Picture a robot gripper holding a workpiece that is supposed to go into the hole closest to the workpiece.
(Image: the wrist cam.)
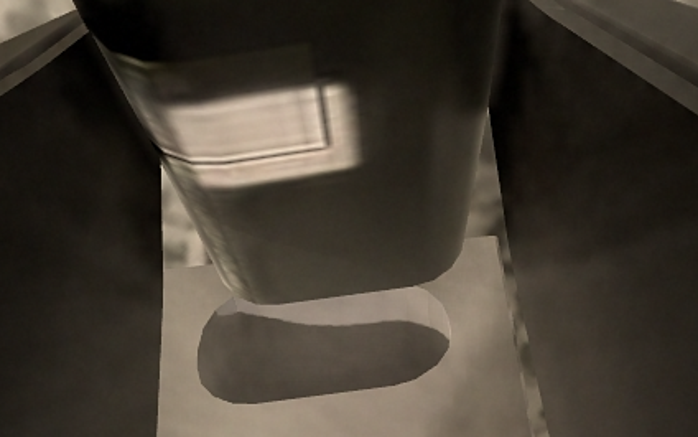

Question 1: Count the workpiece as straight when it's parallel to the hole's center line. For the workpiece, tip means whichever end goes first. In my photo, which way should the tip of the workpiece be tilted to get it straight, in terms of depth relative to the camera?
Toward the camera
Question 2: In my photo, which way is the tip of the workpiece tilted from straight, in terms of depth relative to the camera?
Away from the camera
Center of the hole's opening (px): (323, 337)
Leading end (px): (340, 240)
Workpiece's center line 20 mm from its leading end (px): (325, 149)
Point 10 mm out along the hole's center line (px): (312, 276)
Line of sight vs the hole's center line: 39°
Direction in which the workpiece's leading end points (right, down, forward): [0.04, 0.22, 0.97]
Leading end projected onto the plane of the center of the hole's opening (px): (353, 330)
